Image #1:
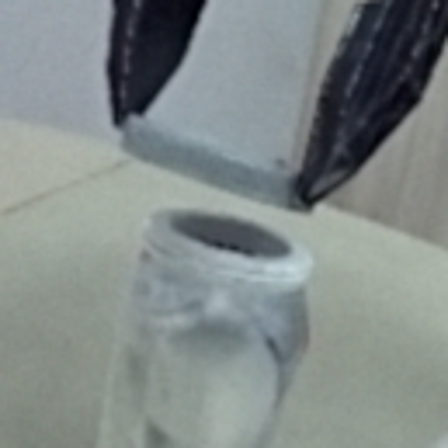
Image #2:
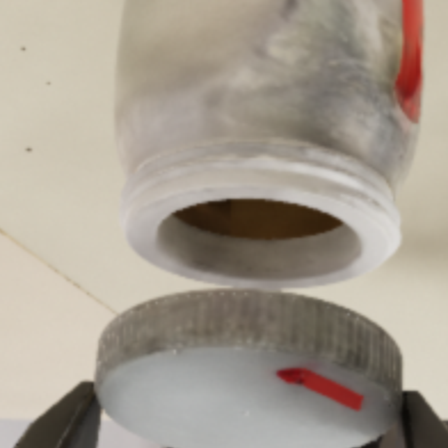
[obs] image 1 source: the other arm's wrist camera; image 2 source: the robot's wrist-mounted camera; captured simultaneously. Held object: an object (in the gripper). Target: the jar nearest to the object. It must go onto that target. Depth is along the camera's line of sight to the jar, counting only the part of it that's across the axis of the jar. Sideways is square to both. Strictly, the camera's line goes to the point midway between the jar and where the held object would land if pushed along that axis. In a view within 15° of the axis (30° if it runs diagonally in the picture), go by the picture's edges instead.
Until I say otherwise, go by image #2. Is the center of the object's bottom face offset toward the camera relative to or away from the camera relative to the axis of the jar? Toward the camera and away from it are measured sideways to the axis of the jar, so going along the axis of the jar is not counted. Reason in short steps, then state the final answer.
Image #2: leading end at x=248, y=360, jar at x=256, y=246
Image #1: leading end at x=216, y=179, jar at x=230, y=233
Let g be the gap along the axis, d the offset away from image #2's camera, and s the offset to the right in image #2
s ≈ 0.1 mm
In image #2 it looks 19.2 mm out along the axis: 0.93 g + 0.37 d = 19.2
In image #1 it looks 13.0 mm out along the axis: 0.96 g - 0.23 d - 0.14 s = 13.0
Solving: g = 16.2 mm, d = 11.1 mm
So: Away
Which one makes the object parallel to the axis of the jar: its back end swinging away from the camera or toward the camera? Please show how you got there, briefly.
Leading end at x=248, y=360
10 mm back along its center line: x=245, y=416
If it were straight, that would be at x=244, y=419
The difference has a component of 2.1 px toward the camera
At about 1.2 px/mm, that's 2.1 / 1.2 = 1.8 mm
Its back end leans asin(1.8 / 10) = 10° that way, so its leading end points away from the camera
So: Away
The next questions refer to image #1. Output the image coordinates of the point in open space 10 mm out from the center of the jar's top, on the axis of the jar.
x=237, y=199
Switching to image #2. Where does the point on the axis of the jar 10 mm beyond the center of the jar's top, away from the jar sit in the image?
x=251, y=304
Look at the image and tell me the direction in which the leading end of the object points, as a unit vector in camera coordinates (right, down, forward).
[0.08, -0.89, 0.45]
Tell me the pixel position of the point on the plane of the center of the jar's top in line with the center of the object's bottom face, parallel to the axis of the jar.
x=254, y=270
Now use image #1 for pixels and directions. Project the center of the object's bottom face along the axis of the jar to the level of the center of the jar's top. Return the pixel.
x=205, y=237
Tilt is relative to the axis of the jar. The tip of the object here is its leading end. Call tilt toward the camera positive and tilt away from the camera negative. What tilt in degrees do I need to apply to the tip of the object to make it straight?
-8°
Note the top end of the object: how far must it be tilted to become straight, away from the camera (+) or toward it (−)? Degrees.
-8°
